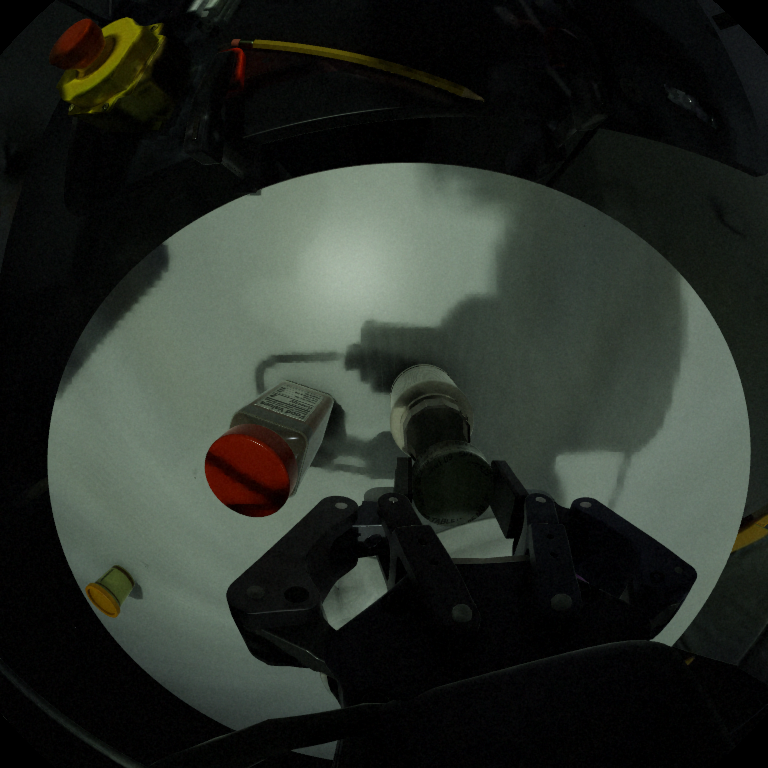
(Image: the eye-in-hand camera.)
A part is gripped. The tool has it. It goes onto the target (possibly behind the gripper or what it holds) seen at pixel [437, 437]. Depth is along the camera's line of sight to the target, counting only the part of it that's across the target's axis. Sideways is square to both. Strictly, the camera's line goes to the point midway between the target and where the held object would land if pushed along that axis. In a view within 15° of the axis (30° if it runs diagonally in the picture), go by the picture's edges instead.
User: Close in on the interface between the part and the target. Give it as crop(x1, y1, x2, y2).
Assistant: crop(310, 370, 500, 560)
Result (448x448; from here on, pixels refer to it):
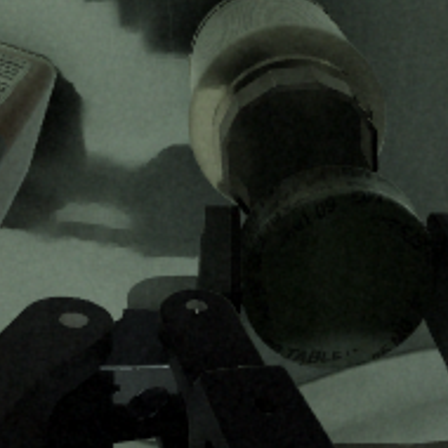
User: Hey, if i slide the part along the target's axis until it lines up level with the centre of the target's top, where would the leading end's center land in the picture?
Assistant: (325, 239)
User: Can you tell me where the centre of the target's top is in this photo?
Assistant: (300, 159)
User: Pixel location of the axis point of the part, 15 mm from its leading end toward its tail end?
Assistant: (342, 286)
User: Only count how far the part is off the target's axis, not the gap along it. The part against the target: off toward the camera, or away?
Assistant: away
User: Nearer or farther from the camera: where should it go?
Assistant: nearer
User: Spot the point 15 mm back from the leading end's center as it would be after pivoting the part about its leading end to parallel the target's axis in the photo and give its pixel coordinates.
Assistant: (342, 290)
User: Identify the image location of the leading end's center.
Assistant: (330, 254)
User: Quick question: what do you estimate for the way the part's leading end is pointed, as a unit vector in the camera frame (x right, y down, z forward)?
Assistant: [0.03, -0.15, 0.99]
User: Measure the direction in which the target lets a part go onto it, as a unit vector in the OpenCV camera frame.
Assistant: [0.02, -0.21, 0.98]
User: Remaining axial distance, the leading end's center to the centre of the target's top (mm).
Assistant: 7.1 mm
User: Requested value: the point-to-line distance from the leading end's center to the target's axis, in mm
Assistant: 19.8 mm
